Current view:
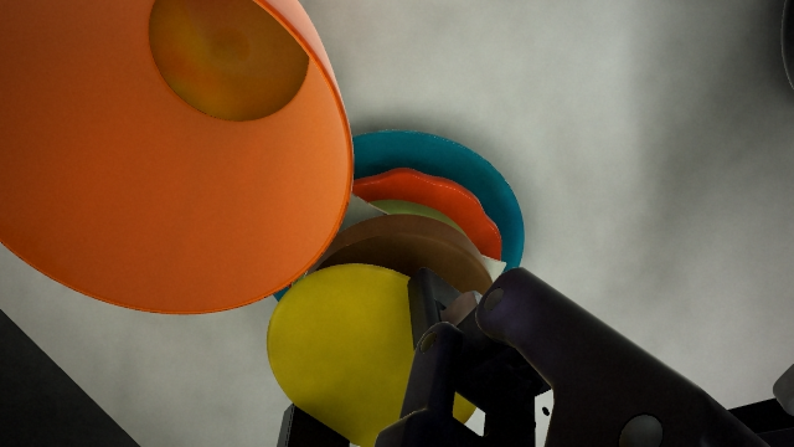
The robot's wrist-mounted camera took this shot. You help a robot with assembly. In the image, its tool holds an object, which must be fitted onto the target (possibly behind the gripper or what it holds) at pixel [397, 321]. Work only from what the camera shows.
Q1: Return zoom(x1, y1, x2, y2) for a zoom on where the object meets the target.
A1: zoom(170, 47, 570, 447)
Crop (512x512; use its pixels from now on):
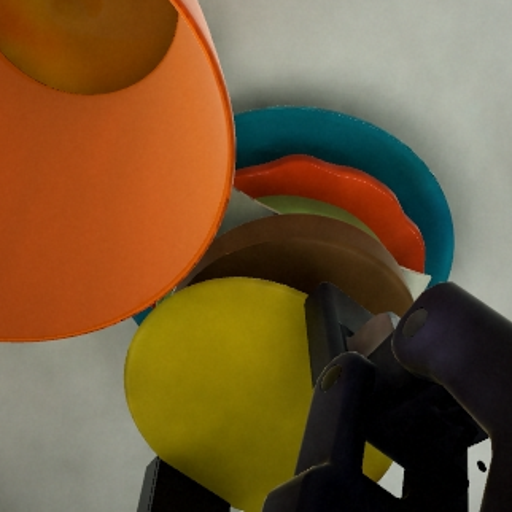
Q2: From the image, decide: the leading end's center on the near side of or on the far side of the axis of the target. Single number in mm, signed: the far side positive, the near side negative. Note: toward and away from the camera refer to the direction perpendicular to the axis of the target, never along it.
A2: -0.3
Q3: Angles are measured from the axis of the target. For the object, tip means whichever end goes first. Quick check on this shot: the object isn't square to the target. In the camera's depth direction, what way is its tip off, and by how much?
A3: Away from the camera, 16°
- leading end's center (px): (262, 400)
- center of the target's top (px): (291, 351)
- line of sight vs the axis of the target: 44°
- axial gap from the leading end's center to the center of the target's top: 16.4 mm
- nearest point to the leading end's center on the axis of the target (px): (295, 399)
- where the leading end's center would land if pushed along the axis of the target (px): (261, 352)
